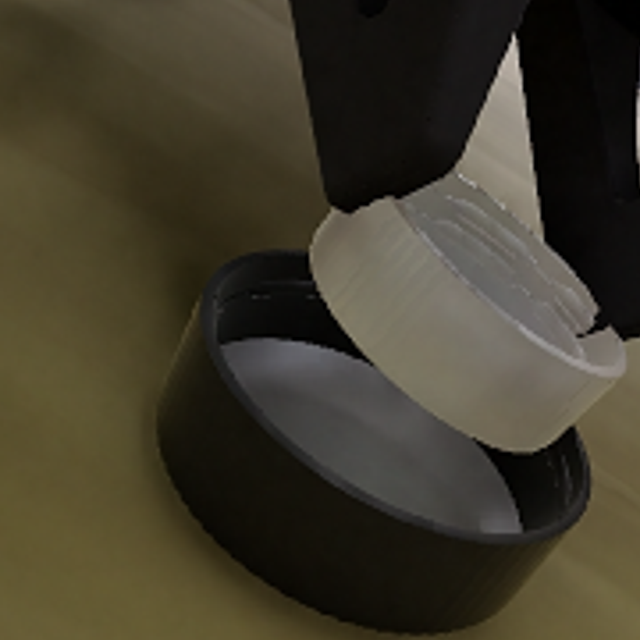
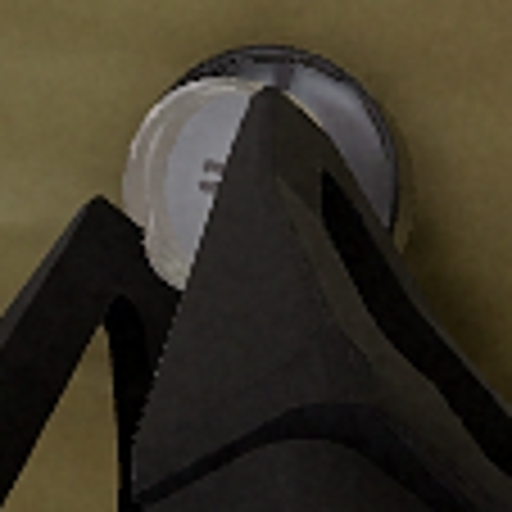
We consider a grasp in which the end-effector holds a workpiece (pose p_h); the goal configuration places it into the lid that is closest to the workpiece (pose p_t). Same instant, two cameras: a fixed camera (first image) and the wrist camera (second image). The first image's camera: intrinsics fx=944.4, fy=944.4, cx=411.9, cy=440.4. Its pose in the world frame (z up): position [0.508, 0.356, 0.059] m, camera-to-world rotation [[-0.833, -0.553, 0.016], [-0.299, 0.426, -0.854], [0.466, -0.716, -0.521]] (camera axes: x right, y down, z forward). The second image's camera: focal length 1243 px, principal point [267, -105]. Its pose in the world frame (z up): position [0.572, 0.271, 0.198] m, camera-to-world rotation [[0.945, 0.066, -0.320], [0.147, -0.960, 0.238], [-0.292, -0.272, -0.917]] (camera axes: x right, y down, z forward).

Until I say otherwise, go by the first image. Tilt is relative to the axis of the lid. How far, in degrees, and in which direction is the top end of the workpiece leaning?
9° to the right
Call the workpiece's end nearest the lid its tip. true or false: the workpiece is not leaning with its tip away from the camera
true
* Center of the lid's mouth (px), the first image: [409, 379]
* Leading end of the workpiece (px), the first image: [433, 339]
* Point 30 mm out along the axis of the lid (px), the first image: [577, 108]
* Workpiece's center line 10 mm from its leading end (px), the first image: [501, 263]
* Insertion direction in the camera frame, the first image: [-0.47, 0.72, 0.52]
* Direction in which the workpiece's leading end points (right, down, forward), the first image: [-0.61, 0.65, 0.44]
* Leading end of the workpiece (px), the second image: [249, 185]
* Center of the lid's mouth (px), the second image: [259, 185]
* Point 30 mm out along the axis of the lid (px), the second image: [190, 172]
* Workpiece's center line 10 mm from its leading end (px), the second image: [216, 186]
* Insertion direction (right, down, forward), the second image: [0.29, 0.27, 0.92]
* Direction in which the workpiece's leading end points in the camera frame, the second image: [0.45, 0.19, 0.87]
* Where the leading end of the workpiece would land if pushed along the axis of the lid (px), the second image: [259, 187]
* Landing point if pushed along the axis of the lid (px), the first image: [410, 377]
